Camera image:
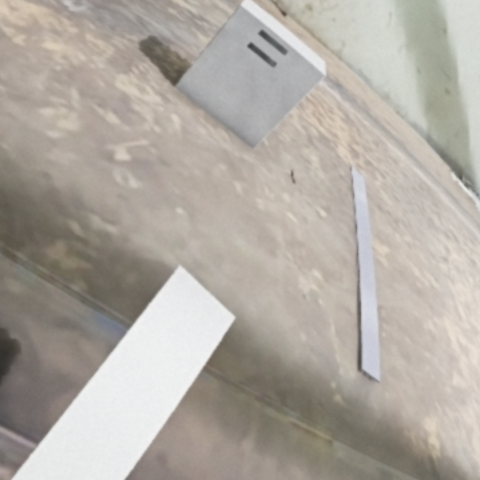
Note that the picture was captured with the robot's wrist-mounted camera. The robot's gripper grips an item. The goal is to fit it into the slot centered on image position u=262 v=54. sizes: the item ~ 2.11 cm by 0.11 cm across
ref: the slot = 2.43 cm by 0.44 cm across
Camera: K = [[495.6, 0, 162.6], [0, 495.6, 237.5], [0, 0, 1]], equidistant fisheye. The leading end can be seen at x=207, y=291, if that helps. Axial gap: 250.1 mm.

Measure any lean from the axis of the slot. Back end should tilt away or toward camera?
toward
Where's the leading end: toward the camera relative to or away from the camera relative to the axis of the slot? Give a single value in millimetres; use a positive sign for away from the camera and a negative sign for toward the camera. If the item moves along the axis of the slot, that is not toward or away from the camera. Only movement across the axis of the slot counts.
-11
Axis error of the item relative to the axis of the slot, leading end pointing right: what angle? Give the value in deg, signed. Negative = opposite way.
15
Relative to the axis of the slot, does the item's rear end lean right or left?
Left
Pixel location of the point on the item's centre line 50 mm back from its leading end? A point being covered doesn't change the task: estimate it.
x=95, y=447
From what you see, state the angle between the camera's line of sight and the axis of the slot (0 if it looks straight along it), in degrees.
17°
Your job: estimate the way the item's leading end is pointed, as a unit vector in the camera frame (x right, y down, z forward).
[0.54, -0.66, 0.53]
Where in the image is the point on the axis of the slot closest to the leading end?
x=168, y=308
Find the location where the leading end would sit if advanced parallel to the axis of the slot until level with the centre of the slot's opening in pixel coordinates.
x=278, y=44
